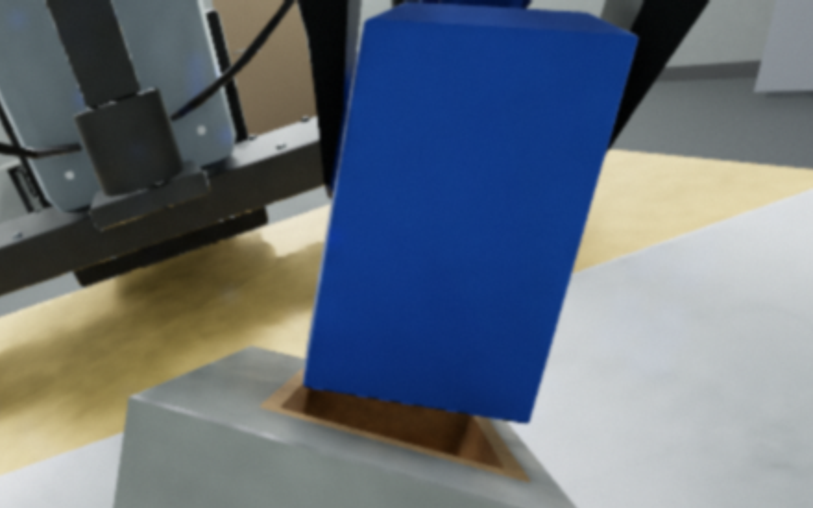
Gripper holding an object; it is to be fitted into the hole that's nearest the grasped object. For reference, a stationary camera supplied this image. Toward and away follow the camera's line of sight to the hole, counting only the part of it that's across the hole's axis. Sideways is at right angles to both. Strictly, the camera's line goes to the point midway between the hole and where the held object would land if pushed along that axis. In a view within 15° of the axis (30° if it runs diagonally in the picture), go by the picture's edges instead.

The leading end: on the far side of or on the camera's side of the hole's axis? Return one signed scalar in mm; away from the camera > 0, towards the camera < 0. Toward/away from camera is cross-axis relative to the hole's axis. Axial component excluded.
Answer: 0
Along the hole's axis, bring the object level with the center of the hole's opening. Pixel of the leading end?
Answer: (387, 410)
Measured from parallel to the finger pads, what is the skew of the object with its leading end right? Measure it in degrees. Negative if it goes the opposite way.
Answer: +1
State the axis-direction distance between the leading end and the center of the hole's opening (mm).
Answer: 8 mm
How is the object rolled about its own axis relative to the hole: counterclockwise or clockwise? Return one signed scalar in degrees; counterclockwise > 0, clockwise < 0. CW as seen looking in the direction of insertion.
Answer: +9
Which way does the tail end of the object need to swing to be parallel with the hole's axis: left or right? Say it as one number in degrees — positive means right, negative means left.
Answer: +3
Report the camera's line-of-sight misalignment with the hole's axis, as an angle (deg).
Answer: 76°
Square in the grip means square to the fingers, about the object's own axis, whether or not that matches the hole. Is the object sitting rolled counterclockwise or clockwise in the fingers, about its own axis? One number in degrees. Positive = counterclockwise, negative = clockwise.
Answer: +9
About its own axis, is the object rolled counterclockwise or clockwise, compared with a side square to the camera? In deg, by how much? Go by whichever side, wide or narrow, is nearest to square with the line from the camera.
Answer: counterclockwise, 11°
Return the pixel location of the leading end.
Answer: (395, 381)
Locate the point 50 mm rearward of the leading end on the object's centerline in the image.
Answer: (440, 170)
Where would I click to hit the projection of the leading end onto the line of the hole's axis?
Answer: (395, 381)
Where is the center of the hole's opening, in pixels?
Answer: (387, 410)
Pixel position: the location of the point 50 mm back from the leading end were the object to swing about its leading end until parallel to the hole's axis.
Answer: (452, 172)
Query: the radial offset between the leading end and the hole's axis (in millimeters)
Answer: 0 mm
